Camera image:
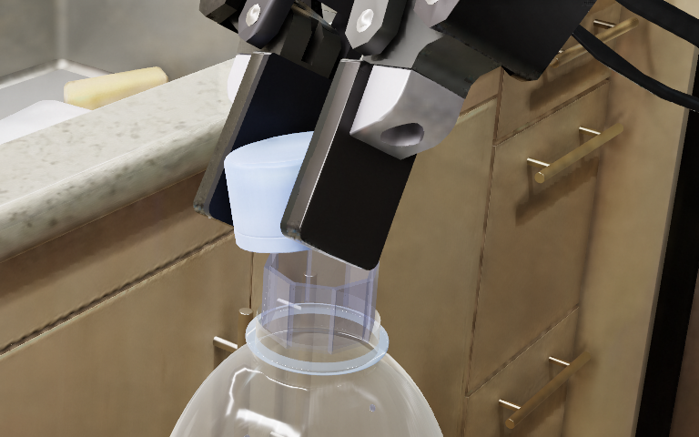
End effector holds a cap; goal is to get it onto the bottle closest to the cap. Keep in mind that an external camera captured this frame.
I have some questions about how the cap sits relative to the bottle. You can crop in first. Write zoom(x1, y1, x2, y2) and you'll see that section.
zoom(210, 110, 440, 340)
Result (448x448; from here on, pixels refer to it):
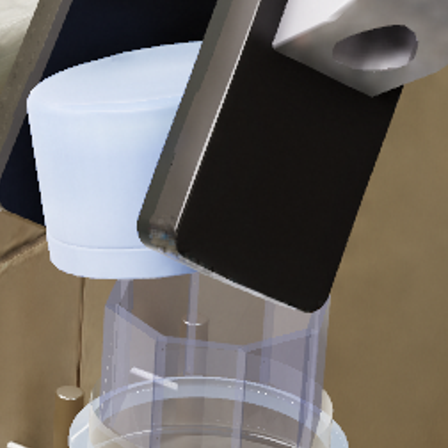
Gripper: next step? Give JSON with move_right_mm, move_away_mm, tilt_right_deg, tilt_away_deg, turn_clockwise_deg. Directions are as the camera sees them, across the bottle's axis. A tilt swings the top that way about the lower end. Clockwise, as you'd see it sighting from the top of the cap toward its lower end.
{"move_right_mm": 3.7, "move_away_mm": -5.0, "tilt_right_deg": 12, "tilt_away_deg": -9, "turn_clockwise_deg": 0}
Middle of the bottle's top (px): [218, 300]
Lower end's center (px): [188, 237]
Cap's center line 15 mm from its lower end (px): [166, 103]
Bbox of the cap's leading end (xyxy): [51, 197, 325, 280]
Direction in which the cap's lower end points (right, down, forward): [0.15, 0.96, 0.25]
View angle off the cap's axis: 75°
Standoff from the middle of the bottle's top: 4.9 mm
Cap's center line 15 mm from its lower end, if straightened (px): [196, 108]
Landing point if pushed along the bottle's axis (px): [185, 278]
